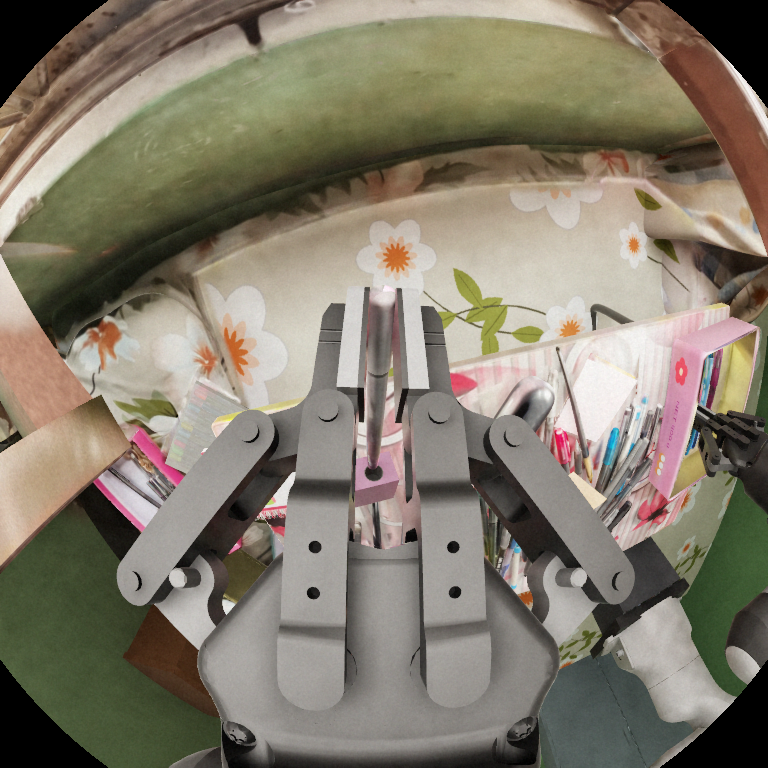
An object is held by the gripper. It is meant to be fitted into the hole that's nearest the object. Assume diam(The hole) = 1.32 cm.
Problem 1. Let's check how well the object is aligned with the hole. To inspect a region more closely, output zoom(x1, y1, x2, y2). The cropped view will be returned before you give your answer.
zoom(320, 420, 420, 520)
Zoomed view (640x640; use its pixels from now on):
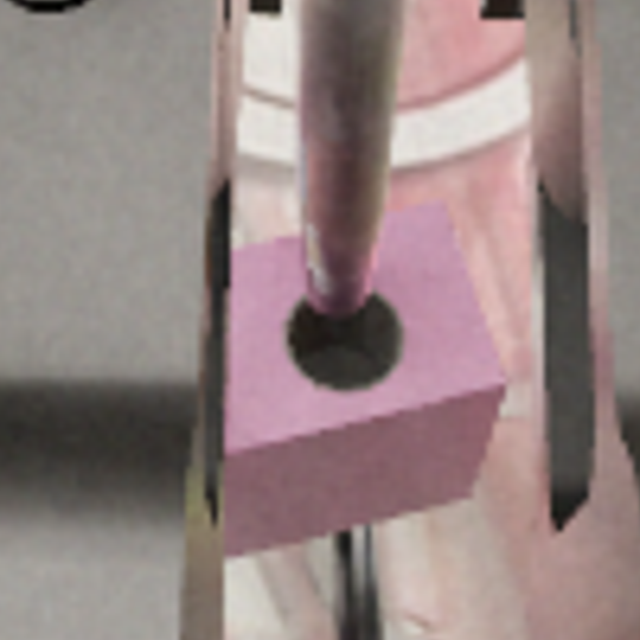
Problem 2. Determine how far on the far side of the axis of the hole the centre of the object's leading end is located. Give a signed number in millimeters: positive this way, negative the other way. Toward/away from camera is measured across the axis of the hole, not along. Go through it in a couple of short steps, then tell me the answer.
Leading end at (336, 291), hole at (344, 337)
Gap along the axis ≈ 11.3 mm
Pushed straight in, it lands at (331, 329)
Its miss has a component of 6.0 px further from the camera
Scale that way ≈ 7.74 px/mm
Offset = 6.0 / 7.74 = 0.8 mm
Final answer: +0.8
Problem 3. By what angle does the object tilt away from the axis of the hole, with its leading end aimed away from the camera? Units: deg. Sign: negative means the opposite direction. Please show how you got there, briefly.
Leading end at (336, 291)
50 mm back along its center line: (346, 111)
If it were straight, that would be at (363, 76)
The difference has a component of 36.8 px nearer to the camera
At about 9.44 px/mm, that's 36.8 / 9.44 = 3.9 mm
Its rear end leans asin(3.9 / 50) = 4° that way, so its leading end points further from the camera
Final answer: +4
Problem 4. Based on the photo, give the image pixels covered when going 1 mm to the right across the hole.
8.5
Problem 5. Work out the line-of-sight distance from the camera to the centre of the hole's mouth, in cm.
24.8 cm
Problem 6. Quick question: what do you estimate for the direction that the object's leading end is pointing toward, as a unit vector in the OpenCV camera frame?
[-0.05, 0.55, 0.83]
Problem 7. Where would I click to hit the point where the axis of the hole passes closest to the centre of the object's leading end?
(349, 299)
